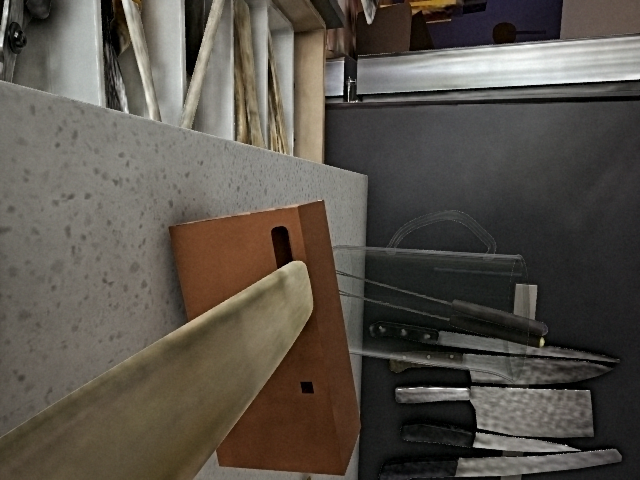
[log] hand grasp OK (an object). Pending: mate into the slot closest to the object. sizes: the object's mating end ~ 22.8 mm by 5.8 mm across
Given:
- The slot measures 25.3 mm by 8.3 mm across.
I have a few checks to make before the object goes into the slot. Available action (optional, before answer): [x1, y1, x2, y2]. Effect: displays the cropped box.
[130, 120, 410, 400]
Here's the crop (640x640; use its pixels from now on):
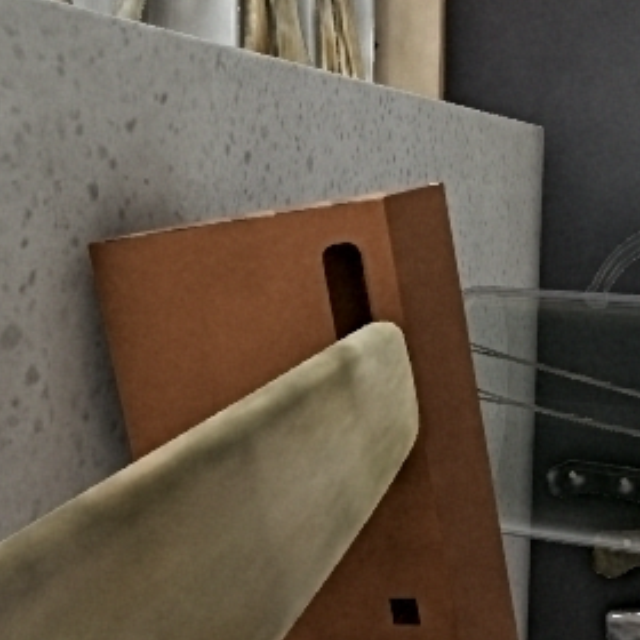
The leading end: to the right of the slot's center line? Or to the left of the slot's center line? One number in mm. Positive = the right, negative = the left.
16.0
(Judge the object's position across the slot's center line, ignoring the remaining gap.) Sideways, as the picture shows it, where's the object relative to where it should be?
Too far right
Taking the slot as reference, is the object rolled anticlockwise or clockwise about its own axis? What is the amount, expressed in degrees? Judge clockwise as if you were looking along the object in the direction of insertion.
2° anticlockwise
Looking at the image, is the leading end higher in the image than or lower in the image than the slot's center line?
Lower
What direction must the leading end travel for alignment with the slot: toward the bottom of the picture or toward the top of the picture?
Up
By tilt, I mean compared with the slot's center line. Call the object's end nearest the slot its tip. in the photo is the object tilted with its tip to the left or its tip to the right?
left
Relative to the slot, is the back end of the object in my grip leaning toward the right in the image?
Yes
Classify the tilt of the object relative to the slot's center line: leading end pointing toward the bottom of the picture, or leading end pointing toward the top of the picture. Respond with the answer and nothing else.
Down
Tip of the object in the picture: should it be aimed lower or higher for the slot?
higher
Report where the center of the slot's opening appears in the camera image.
(350, 306)
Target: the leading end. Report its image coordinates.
(399, 375)
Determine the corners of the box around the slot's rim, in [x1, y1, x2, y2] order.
[323, 242, 377, 369]
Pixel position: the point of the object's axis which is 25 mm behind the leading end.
(362, 411)
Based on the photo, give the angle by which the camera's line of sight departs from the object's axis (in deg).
18
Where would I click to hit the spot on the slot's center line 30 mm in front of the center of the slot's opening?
(280, 342)
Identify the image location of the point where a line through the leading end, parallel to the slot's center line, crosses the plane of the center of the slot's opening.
(427, 353)
